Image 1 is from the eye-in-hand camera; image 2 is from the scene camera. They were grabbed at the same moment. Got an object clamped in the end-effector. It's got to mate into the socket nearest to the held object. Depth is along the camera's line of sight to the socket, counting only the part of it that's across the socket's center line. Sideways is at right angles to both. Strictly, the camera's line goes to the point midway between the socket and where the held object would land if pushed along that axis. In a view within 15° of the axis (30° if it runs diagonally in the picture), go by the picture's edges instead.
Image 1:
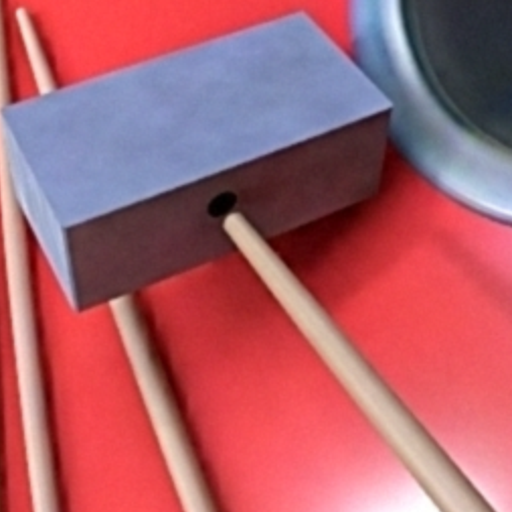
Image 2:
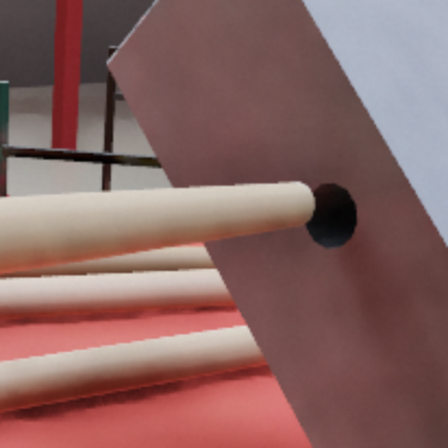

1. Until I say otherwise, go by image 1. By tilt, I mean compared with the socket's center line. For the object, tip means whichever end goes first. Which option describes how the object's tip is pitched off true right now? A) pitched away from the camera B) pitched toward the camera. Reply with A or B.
A

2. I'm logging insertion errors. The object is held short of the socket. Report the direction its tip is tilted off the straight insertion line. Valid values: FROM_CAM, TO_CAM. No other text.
FROM_CAM

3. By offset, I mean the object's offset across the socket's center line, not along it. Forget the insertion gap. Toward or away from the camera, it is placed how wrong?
Too much toward the camera
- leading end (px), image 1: (231,220)
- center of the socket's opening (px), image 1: (222,204)
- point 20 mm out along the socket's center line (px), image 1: (272,276)
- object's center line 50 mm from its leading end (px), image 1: (381,405)
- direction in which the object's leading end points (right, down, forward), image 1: [-0.44, -0.52, 0.73]
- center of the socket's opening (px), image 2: (330,216)
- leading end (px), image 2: (299,204)
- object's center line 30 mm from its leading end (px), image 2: (84,227)
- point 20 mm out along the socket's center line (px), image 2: (190,241)
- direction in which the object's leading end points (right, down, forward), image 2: [0.73, -0.19, 0.66]
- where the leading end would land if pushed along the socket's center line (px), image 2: (337,197)
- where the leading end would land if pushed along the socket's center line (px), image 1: (217,199)
